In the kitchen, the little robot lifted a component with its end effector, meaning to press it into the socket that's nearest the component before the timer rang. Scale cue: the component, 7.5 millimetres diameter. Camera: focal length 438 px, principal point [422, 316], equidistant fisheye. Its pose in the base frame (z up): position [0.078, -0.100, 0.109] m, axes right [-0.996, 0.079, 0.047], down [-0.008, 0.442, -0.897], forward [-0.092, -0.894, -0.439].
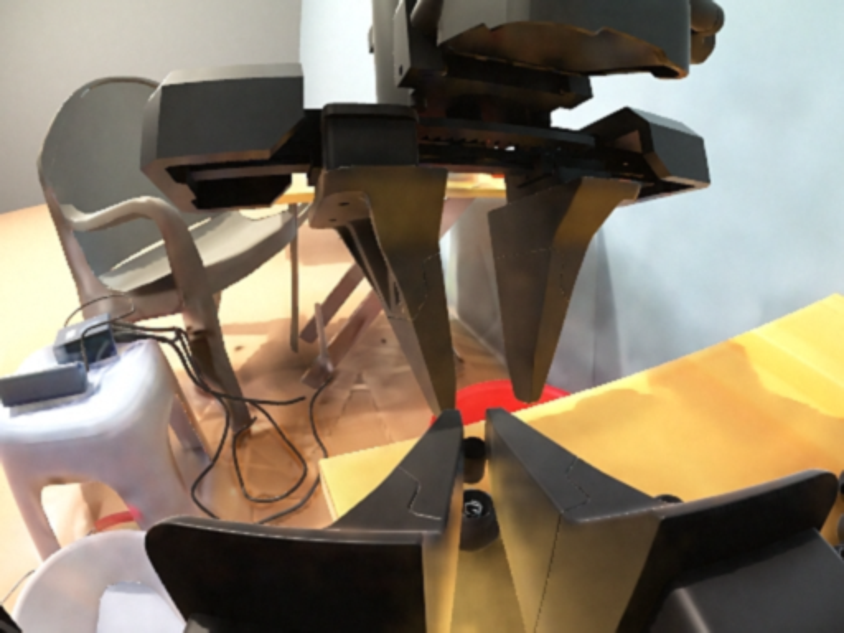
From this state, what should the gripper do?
Swing the component's upper end 2° right and 13° away from the camera, pivoting on its lower end. Shift the component 2 mm right and 9 mm toward the camera. Then push it straight in.
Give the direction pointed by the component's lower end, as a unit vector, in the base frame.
[-0.10, -0.20, -0.98]
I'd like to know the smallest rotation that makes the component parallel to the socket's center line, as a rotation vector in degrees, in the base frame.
[11, -6, 0]
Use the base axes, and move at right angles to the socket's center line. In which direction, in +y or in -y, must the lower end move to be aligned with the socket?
+y
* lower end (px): [470, 473]
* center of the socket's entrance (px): [474, 503]
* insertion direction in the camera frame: [-0.05, 0.90, 0.44]
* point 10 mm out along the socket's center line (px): [479, 478]
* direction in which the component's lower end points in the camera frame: [0.04, 0.79, 0.61]
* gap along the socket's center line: 2 mm
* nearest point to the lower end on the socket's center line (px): [475, 497]
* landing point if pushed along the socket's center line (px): [469, 479]
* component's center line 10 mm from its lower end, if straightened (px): [475, 447]
